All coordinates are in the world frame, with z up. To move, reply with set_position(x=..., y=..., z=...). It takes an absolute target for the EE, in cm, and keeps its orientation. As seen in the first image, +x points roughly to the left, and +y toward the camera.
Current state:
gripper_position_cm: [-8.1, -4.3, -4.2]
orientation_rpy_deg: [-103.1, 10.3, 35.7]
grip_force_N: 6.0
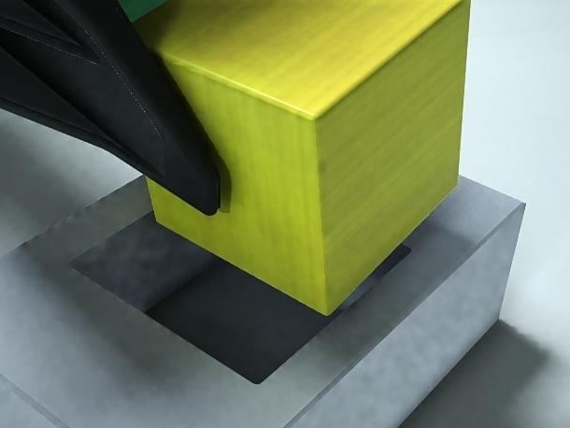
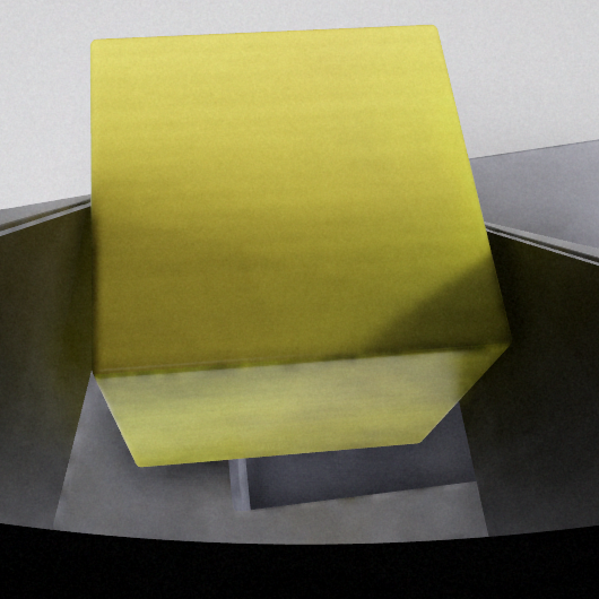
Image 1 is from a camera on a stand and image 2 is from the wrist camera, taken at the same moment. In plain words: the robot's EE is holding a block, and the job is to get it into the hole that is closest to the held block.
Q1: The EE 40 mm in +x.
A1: set_position(x=-4.1, y=-4.3, z=-4.2)
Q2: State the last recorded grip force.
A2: 6.0 N
